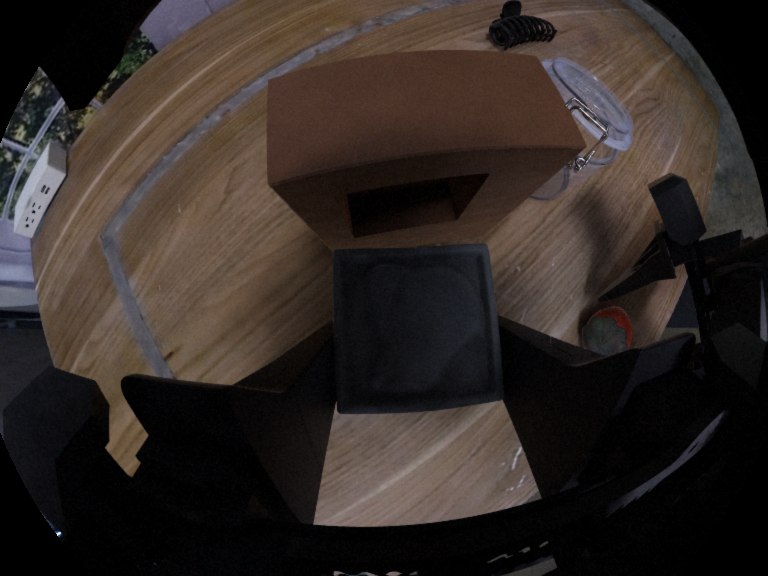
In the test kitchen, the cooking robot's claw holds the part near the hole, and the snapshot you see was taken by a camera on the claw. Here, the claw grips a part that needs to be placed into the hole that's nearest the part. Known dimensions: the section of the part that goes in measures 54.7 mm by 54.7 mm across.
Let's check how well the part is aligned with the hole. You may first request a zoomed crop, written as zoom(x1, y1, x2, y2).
zoom(230, 120, 610, 500)
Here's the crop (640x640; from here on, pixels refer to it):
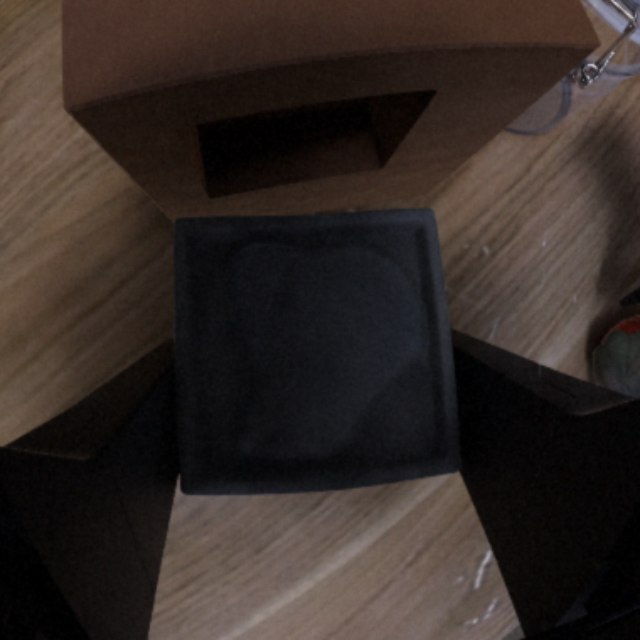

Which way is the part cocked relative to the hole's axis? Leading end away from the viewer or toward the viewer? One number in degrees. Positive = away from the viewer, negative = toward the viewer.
10

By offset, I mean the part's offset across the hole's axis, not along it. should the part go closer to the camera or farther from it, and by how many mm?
closer to the camera, 4.5 mm

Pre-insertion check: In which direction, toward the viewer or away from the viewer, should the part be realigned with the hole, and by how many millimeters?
Toward the viewer, 4.5 mm

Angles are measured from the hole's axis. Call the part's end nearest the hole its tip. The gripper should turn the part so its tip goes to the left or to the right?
So the tip goes to the left.

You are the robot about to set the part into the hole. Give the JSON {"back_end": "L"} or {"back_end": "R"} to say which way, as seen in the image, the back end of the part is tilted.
{"back_end": "L"}

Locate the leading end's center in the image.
[299, 249]

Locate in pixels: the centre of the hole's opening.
[303, 151]

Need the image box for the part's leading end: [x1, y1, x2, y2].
[172, 204, 435, 281]

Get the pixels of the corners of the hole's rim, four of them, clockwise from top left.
[174, 129], [439, 89], [382, 169], [209, 199]

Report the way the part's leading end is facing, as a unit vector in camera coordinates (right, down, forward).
[-0.05, -0.97, 0.25]

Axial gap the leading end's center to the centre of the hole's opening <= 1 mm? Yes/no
No

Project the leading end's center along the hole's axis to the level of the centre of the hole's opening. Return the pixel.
[281, 161]

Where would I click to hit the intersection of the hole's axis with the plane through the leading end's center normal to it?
[322, 242]

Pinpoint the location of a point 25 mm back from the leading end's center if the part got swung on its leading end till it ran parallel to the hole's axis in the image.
[317, 346]

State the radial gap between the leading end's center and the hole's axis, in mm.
7.7 mm
